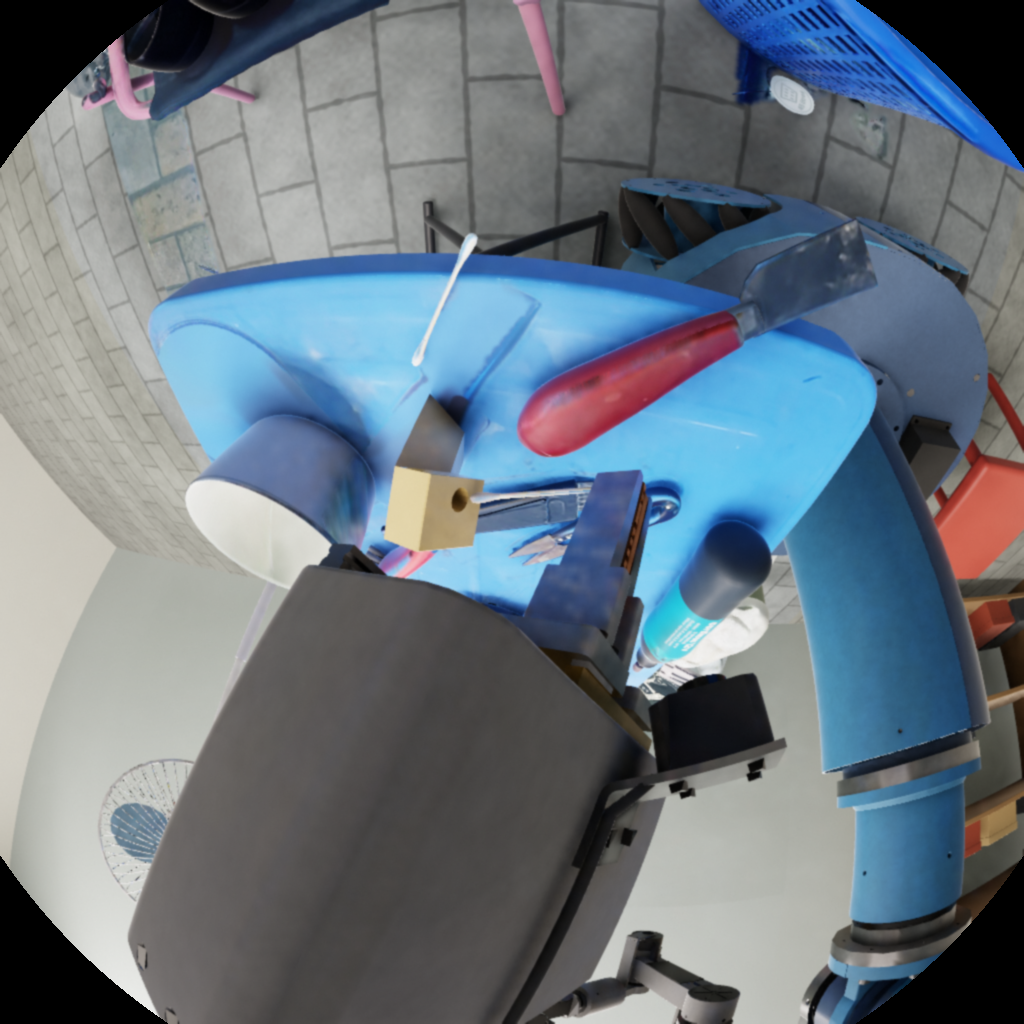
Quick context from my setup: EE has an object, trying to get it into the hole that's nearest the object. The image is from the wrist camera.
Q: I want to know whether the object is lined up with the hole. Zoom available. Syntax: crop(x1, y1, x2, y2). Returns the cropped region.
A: crop(420, 450, 540, 570)
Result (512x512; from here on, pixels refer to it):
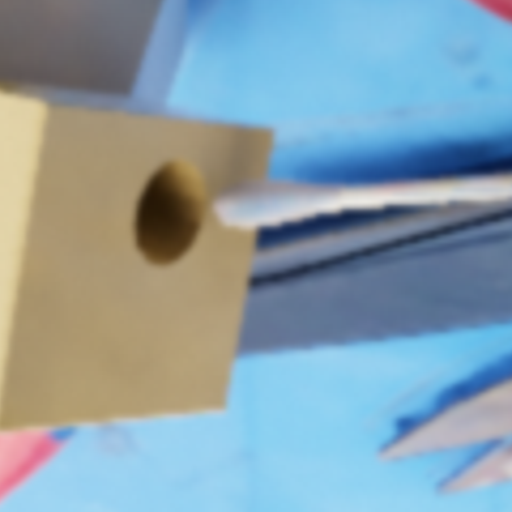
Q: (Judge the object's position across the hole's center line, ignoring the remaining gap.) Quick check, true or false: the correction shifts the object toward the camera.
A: True
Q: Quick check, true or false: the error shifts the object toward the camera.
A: False
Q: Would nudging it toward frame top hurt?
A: Yes
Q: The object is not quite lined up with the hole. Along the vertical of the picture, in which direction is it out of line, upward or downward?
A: Upward
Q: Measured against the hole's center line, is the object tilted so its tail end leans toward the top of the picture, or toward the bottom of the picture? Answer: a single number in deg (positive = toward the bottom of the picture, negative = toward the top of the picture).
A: -15
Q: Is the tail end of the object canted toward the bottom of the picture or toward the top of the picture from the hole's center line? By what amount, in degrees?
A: 15° up
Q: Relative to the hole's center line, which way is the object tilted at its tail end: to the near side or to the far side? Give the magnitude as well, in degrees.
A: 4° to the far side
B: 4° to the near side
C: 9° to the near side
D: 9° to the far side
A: B
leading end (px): [219, 206]
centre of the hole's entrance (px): [171, 212]
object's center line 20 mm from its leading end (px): [389, 192]
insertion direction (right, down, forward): [-0.83, -0.21, 0.51]
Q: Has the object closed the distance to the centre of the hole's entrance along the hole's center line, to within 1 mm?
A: yes
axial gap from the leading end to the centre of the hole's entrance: 0.3 mm
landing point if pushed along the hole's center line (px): [217, 205]
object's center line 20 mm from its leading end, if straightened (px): [388, 248]
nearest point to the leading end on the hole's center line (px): [173, 213]
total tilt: 15°
